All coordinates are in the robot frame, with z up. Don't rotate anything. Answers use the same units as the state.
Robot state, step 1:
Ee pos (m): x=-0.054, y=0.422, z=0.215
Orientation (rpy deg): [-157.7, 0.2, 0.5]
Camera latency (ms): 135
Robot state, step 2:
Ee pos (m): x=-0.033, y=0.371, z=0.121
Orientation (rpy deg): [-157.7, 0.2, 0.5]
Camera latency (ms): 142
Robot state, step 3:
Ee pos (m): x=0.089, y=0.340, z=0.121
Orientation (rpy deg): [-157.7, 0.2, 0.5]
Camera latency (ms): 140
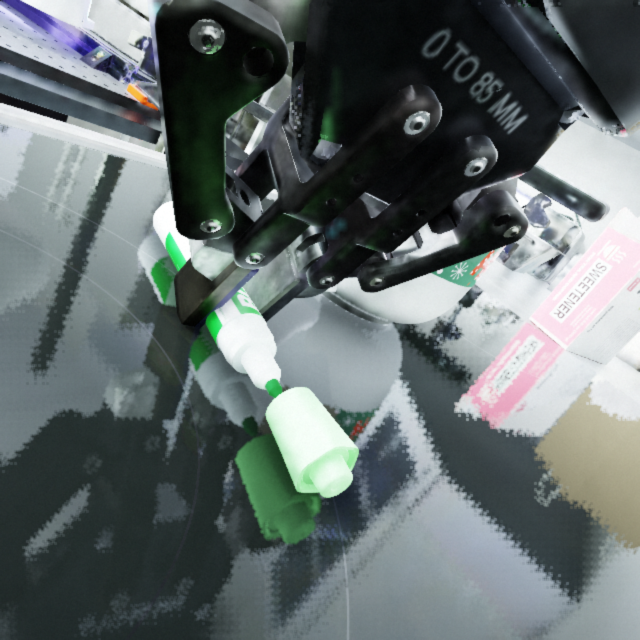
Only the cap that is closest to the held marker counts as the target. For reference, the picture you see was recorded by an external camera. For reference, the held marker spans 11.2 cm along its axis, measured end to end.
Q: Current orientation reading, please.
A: [-157.7, 0.2, 0.5]

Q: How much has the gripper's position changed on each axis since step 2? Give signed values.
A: x=0.122, y=-0.031, z=0.000
